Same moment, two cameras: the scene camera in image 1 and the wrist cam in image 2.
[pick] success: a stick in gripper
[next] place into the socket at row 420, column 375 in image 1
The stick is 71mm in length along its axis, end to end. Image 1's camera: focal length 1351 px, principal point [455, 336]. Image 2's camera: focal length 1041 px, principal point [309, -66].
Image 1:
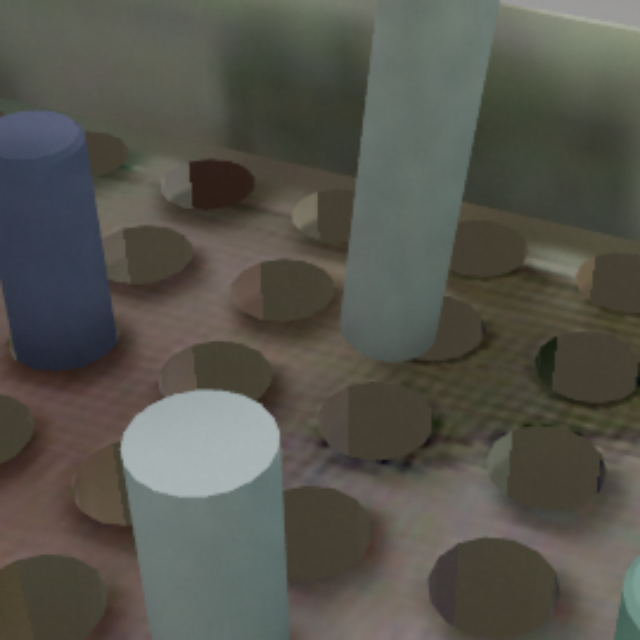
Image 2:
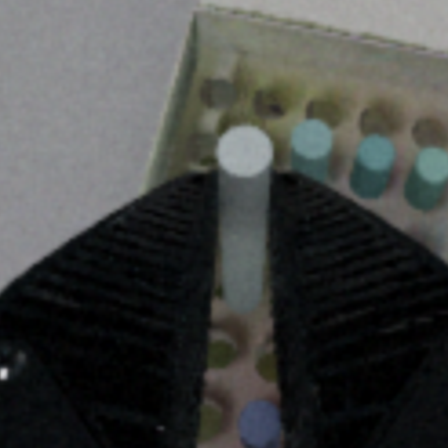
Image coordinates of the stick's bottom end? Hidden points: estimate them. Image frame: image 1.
[387, 333]

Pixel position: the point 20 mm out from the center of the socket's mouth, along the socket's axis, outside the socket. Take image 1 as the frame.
[376, 198]

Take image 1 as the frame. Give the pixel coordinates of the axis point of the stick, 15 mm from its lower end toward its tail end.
[411, 181]

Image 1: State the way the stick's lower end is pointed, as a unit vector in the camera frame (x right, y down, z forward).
[-0.15, 0.75, 0.64]

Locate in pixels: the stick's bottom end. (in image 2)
[242, 295]

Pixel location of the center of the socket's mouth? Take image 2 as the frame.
[288, 292]

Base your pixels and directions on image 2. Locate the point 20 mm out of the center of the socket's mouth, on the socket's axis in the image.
[290, 270]

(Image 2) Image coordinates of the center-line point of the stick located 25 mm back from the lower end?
[243, 253]

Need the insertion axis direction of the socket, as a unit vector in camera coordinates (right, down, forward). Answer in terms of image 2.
[-0.04, 0.50, 0.86]

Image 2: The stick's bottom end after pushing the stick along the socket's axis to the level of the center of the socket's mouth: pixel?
[242, 296]

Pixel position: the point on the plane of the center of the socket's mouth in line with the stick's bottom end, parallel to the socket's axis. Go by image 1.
[387, 341]

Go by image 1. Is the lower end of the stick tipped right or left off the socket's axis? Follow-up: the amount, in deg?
left, 6°

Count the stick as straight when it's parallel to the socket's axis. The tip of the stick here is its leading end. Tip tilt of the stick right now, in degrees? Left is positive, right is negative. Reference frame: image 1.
+6°

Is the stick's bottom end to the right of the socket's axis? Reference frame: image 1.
yes

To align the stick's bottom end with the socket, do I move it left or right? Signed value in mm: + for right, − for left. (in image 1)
-1

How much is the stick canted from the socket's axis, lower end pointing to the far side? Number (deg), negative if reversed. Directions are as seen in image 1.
2

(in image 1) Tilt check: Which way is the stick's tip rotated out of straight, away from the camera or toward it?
The tip is rotated 2° away from the camera.

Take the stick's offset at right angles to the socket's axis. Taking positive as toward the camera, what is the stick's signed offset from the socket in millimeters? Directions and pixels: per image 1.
-10 mm

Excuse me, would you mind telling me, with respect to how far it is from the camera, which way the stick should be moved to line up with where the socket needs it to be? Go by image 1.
Nearer the camera

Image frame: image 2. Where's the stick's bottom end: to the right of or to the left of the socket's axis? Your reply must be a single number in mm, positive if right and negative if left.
-10
